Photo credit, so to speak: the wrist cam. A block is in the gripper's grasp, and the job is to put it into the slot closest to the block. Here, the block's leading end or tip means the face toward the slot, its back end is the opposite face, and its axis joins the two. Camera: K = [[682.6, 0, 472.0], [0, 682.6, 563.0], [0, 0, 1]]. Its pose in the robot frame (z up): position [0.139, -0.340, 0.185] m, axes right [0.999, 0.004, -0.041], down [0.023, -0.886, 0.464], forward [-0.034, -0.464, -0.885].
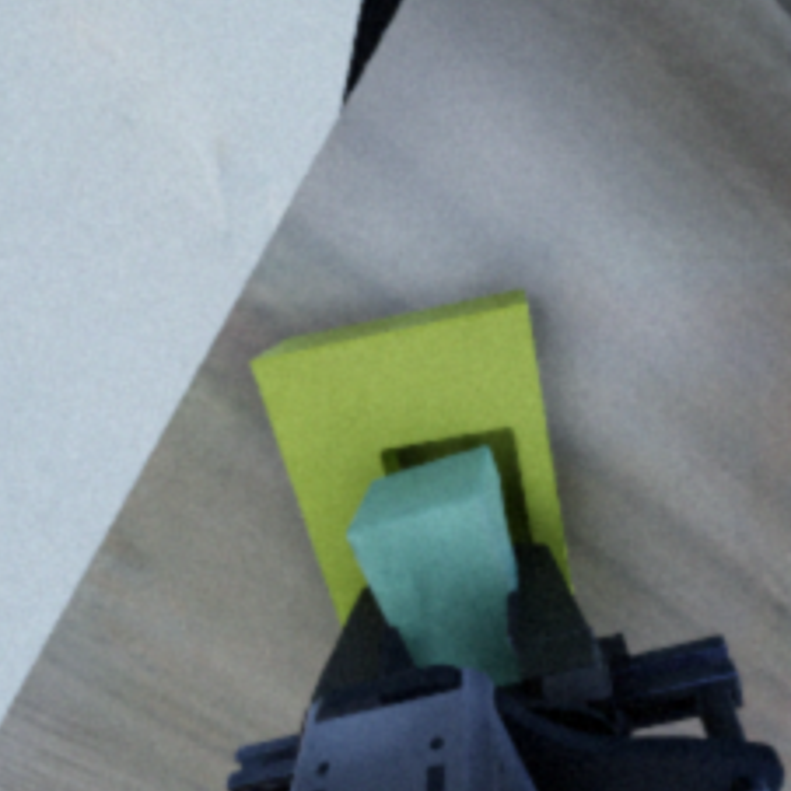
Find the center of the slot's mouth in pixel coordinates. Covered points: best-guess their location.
[471, 559]

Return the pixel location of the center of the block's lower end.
[472, 571]

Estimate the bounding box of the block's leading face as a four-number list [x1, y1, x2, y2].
[371, 442, 561, 677]

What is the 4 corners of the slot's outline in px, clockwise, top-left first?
[378, 450], [512, 425], [553, 653], [439, 669]

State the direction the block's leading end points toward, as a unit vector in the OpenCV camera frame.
[0.06, -0.48, 0.87]

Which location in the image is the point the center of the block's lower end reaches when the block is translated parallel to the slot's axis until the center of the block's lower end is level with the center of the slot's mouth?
[472, 566]

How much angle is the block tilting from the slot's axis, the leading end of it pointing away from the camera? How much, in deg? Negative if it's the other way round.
-1

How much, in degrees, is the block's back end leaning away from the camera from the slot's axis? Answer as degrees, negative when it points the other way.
1

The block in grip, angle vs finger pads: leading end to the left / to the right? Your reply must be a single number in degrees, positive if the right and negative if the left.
0

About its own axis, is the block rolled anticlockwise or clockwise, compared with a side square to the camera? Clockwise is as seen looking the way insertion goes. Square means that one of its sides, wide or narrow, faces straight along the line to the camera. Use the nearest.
Anticlockwise

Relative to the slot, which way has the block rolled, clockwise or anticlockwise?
Anticlockwise

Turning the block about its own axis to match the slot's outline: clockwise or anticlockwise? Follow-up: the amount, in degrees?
Clockwise, 8°

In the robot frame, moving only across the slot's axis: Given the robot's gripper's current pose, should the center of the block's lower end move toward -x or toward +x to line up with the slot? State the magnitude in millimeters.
-x, 0.2 mm

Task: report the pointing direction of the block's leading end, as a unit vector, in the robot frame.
[0.02, 0.02, -1.00]

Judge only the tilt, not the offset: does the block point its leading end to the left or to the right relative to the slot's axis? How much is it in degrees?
Right, 1°

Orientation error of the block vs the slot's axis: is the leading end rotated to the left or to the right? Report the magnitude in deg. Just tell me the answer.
Right, 1°

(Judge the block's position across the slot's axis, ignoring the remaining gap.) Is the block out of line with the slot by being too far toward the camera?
No

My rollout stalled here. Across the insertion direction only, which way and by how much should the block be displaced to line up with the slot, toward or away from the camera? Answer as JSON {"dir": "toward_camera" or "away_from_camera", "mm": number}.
{"dir": "toward_camera", "mm": 2.0}

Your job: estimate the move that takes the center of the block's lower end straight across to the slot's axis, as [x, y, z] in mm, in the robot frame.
[-0.2, 2.0, 0.0]

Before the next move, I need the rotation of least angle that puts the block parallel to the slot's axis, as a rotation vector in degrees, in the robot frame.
[-1, 1, 0]

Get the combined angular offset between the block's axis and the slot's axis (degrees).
2°
